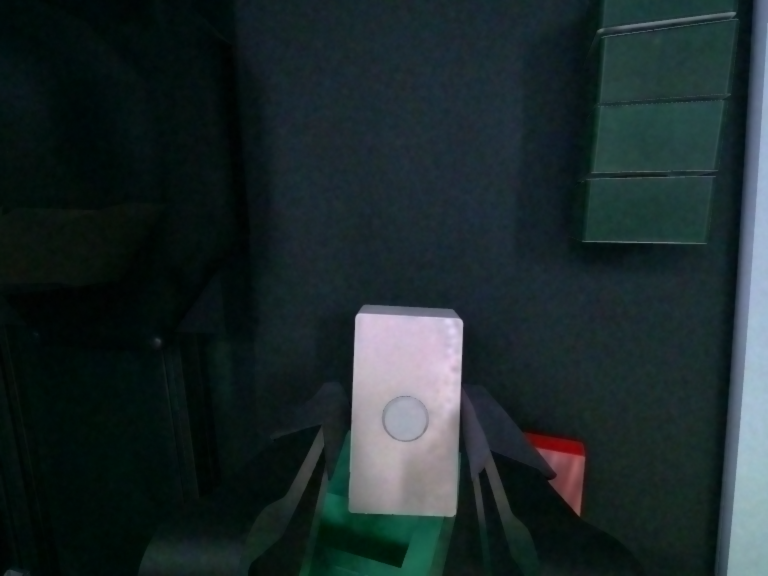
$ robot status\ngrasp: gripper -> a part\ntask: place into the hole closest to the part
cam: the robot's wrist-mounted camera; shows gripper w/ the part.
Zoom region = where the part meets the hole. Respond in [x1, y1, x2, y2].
[170, 216, 530, 576]
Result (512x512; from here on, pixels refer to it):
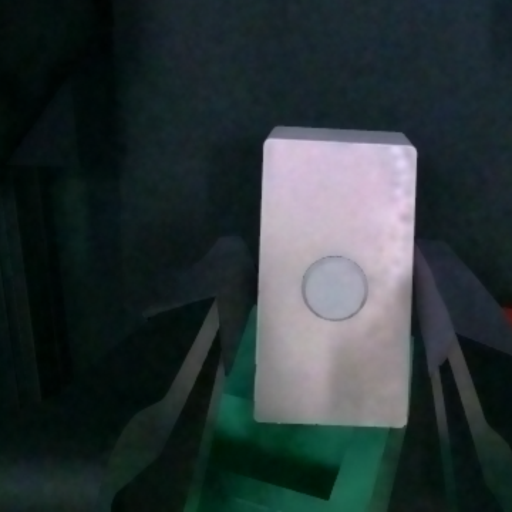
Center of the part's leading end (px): (328, 401)
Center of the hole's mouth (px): (265, 439)
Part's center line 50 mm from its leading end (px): (337, 216)
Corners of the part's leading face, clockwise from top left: (262, 374), (394, 383), (403, 433), (252, 422)
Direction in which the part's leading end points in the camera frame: [-0.05, 0.99, 0.10]
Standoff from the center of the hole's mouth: 11.4 mm
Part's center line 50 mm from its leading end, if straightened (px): (334, 221)
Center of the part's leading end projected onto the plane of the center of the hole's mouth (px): (326, 440)
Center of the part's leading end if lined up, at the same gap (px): (265, 401)
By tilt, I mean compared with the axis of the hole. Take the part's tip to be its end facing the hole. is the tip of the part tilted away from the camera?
no
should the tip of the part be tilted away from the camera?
yes
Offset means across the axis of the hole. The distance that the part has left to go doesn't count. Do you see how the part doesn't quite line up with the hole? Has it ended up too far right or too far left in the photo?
It's ended up too far right.
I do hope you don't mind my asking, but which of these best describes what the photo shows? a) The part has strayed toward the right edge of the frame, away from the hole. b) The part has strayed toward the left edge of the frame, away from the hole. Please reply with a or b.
a
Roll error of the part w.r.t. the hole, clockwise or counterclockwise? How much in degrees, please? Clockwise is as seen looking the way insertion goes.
Counterclockwise, 16°
